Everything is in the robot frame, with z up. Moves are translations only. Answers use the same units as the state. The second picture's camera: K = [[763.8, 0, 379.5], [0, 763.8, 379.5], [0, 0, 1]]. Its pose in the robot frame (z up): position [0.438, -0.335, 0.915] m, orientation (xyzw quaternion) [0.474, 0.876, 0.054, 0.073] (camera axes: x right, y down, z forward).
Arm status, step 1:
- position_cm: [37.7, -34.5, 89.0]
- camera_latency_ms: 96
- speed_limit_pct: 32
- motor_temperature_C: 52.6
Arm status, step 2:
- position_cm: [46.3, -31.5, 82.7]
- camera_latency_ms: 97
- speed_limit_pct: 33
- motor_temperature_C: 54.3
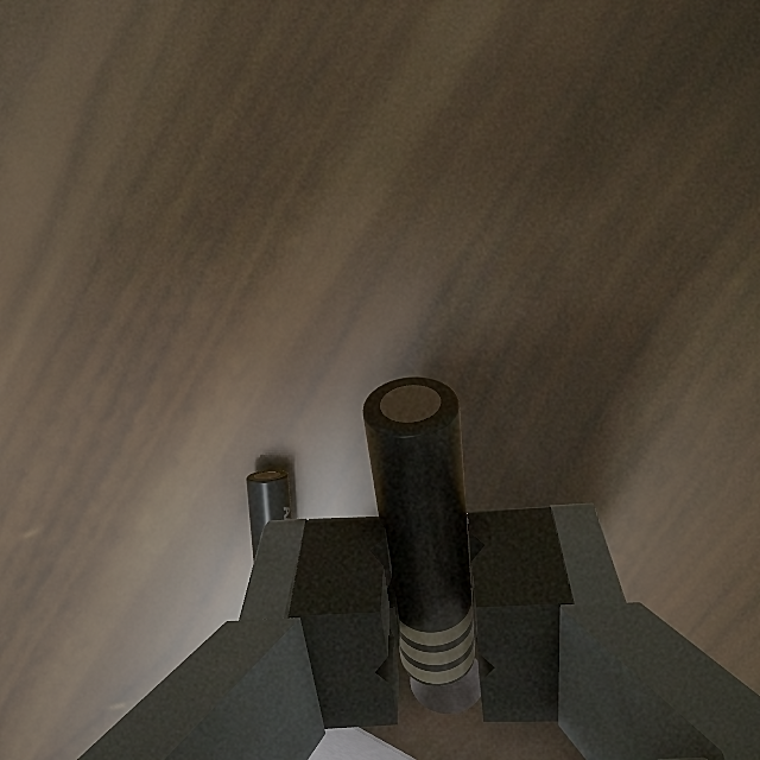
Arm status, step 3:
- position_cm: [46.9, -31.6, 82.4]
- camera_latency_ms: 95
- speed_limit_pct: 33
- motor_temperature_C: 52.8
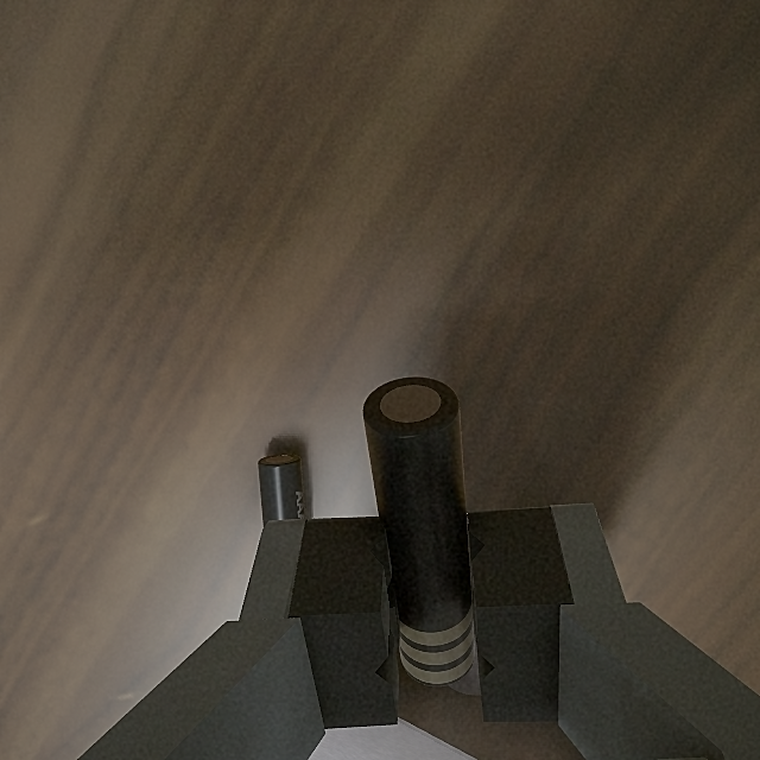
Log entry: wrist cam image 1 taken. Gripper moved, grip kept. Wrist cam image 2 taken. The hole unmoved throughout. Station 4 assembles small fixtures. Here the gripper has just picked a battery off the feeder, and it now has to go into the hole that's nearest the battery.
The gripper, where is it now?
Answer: [46.9, -31.6, 82.4]
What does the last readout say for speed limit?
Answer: 33%
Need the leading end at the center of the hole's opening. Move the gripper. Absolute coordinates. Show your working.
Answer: Now at [46.9, -31.6, 82.4]
Move by [-0.1, 0.5, -0.3]
x: 46.9 - 0.1 = 46.8
y: -31.6 + 0.5 = -31.1
z: 82.4 - 0.3 = 82.1
Final answer: [46.8, -31.1, 82.1]
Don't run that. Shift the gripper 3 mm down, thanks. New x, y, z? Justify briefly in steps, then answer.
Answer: Now at [46.9, -31.6, 82.4]
Move by [0.0, 0.0, -0.3]
x: 46.9 + 0.0 = 46.9
y: -31.6 + 0.0 = -31.6
z: 82.4 - 0.3 = 82.1
Final answer: [46.9, -31.6, 82.1]
